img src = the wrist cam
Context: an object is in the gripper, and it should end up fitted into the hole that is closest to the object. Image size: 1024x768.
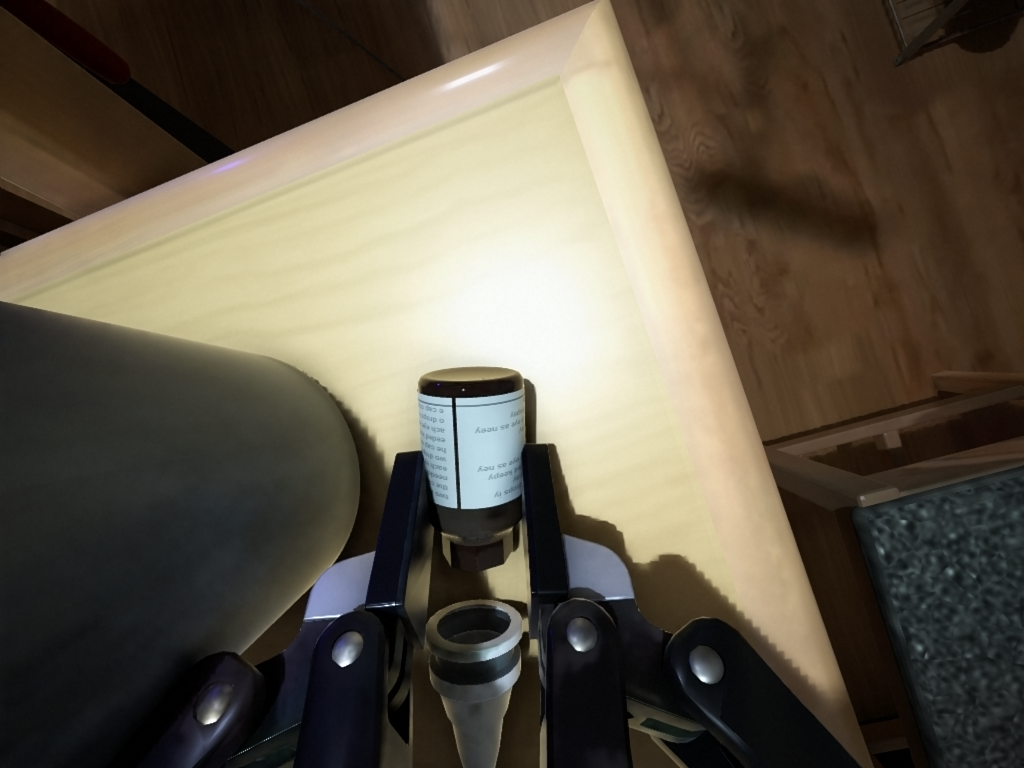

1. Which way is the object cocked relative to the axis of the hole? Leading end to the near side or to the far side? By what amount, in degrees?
far side, 11 degrees

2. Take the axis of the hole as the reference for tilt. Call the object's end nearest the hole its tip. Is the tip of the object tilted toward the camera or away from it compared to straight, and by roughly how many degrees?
Away from the camera, 11°
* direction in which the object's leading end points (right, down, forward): [0.03, 0.98, 0.18]
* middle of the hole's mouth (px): (474, 622)
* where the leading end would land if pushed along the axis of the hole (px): (480, 616)

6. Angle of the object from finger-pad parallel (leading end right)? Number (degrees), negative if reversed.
-1

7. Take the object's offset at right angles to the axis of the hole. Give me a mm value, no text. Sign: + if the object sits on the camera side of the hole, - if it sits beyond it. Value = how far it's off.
-2.7
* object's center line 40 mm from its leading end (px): (471, 402)
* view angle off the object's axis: 59 degrees

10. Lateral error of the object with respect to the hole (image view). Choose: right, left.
Right
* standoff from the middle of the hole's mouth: 17.0 mm
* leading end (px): (478, 551)
